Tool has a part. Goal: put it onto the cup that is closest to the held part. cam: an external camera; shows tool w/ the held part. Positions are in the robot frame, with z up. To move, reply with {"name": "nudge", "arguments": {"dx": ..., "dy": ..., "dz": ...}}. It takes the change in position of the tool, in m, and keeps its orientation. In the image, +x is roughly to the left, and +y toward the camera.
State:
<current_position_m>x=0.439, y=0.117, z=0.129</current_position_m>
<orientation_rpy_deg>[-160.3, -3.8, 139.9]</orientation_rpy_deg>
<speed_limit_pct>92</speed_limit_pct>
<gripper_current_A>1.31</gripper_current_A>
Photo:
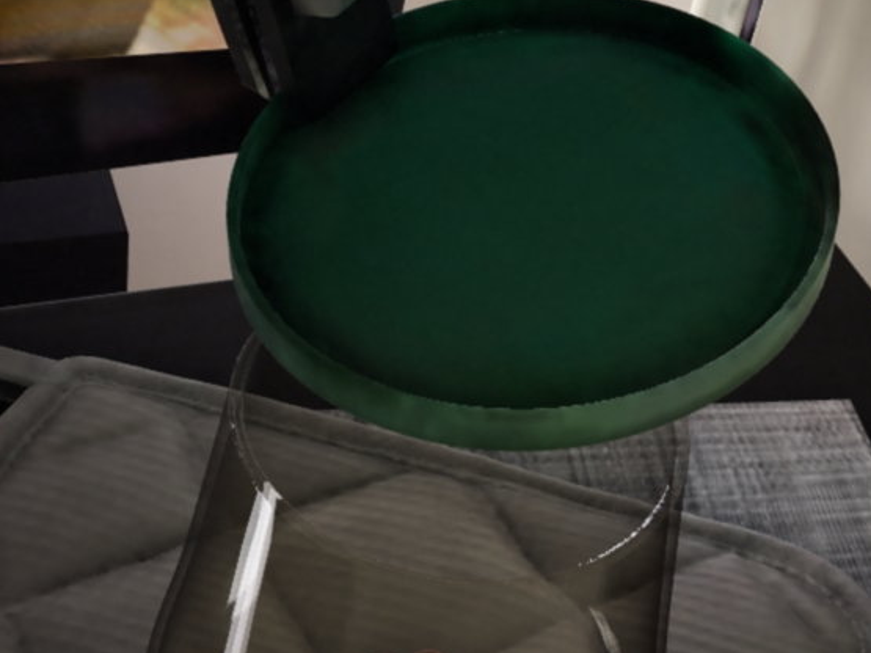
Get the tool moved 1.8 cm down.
{"name": "nudge", "arguments": {"dx": 0.000, "dy": 0.000, "dz": -0.018}}
